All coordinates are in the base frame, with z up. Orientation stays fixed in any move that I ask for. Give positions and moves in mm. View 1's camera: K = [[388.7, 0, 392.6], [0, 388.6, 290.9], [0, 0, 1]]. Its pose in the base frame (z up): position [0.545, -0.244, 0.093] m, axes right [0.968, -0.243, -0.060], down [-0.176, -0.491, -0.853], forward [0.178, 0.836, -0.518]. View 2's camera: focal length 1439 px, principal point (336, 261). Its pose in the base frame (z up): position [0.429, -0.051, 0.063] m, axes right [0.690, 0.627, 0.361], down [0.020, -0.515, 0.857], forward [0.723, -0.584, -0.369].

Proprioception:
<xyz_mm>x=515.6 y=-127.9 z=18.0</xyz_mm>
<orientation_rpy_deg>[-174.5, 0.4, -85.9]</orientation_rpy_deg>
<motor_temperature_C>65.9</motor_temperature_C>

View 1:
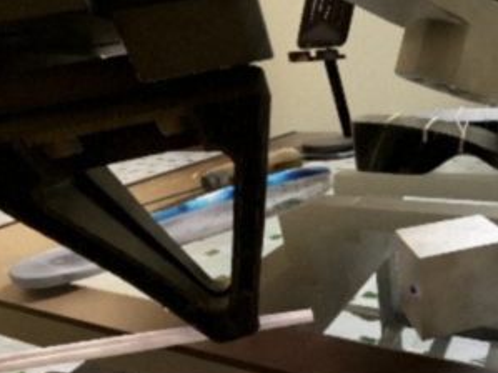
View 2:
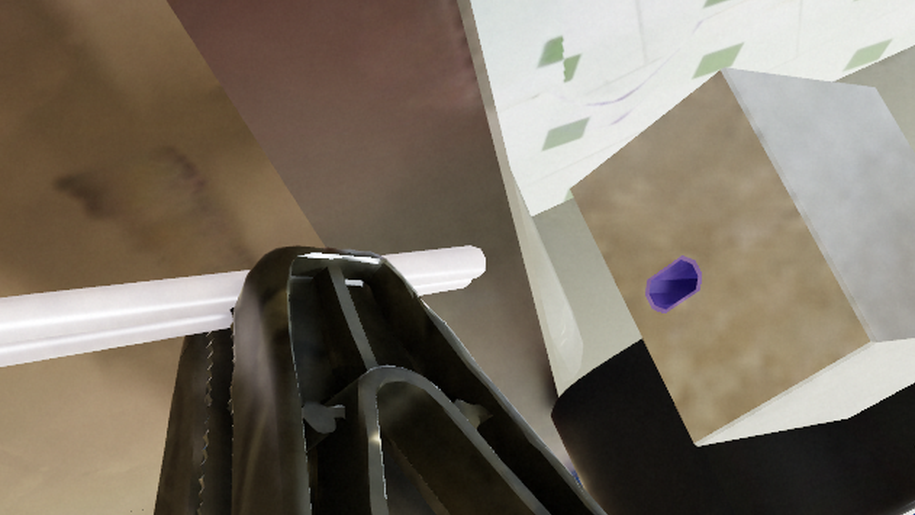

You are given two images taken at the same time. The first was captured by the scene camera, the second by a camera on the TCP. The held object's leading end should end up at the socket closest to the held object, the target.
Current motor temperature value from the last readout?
65.9 C
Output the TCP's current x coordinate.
515.6 mm
